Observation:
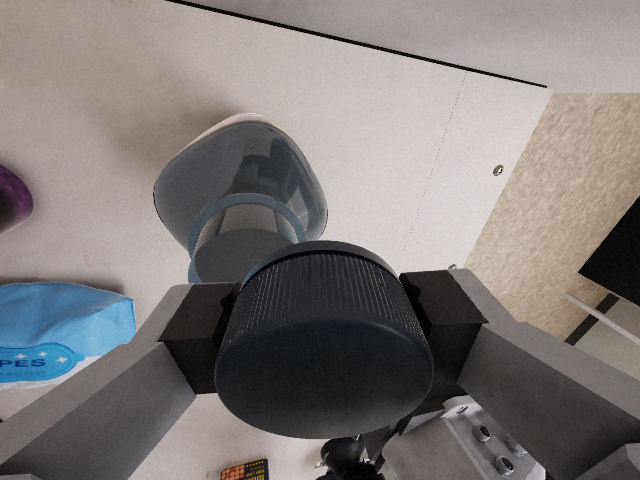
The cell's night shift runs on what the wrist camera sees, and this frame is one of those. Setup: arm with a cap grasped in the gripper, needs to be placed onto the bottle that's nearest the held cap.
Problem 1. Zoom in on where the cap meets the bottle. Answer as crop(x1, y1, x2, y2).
crop(170, 100, 540, 470)
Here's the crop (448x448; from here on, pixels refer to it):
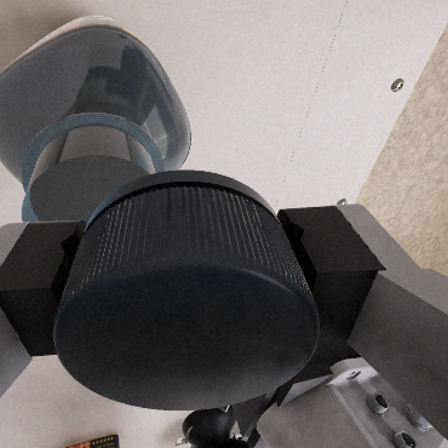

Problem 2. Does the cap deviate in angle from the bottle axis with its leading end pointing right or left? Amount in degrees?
right, 12°

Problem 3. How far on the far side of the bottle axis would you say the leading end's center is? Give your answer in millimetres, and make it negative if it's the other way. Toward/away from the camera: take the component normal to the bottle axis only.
-0.3

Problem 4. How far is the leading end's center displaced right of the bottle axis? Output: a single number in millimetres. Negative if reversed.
16.5

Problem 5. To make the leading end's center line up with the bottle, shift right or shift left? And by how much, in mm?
left, 16.5 mm
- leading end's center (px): (183, 254)
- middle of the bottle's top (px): (98, 215)
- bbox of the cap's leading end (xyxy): [83, 169, 281, 314]
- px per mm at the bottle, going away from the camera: 3.3
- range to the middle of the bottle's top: 7.3 cm
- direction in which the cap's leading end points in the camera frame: [-0.03, -0.51, 0.86]
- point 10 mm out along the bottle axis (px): (98, 246)

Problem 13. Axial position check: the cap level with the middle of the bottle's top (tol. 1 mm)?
no
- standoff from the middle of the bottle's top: 17.5 mm
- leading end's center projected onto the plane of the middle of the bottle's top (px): (166, 201)
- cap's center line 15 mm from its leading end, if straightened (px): (207, 326)
